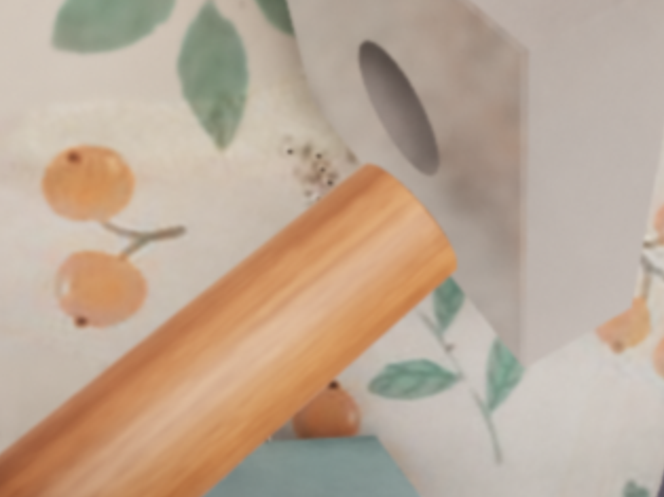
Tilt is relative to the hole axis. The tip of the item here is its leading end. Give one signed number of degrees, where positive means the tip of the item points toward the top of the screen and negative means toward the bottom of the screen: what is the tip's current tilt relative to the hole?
11

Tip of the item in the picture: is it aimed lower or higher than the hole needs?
higher

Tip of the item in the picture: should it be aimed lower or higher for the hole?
lower

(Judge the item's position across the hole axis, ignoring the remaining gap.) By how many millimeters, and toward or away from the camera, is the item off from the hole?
11.5 mm toward the camera.

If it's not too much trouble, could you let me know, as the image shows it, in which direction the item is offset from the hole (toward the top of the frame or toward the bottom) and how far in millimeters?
Toward the bottom of the frame, 19.2 mm
